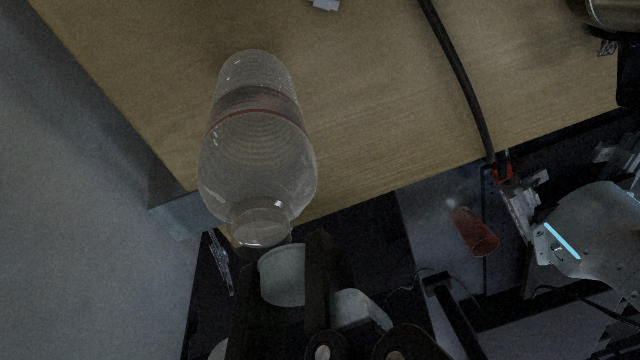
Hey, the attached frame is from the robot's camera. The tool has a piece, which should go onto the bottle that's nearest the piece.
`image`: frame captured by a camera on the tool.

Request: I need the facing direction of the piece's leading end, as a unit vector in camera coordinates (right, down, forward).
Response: [-0.14, -0.72, 0.68]
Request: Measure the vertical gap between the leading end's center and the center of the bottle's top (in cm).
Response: 2.00
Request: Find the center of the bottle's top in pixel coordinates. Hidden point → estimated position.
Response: (261, 229)
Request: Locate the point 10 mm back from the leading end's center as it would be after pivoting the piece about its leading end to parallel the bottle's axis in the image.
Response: (297, 284)
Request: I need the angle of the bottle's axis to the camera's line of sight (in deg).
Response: 46
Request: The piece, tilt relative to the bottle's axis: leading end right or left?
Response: right
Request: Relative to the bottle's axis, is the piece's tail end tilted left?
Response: yes
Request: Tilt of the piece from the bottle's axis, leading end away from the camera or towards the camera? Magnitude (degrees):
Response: 9° towards
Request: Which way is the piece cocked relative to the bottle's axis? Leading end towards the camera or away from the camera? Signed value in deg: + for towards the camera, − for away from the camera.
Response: 9
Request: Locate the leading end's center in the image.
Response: (294, 262)
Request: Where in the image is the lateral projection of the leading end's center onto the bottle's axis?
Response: (262, 266)
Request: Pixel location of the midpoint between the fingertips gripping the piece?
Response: (296, 261)
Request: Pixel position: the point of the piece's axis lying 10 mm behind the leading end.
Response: (296, 287)
